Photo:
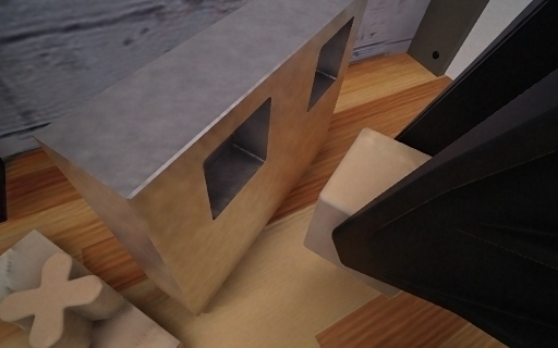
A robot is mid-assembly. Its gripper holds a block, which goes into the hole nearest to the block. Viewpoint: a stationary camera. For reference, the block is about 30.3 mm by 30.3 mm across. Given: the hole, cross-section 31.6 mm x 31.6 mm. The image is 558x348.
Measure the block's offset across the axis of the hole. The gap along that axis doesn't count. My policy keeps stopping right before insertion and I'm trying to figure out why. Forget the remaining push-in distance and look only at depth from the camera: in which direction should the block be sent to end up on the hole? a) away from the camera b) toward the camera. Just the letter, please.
b

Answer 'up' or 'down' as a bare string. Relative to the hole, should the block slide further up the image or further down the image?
down

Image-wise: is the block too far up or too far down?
Too far up

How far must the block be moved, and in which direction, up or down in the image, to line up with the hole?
6.2 mm down
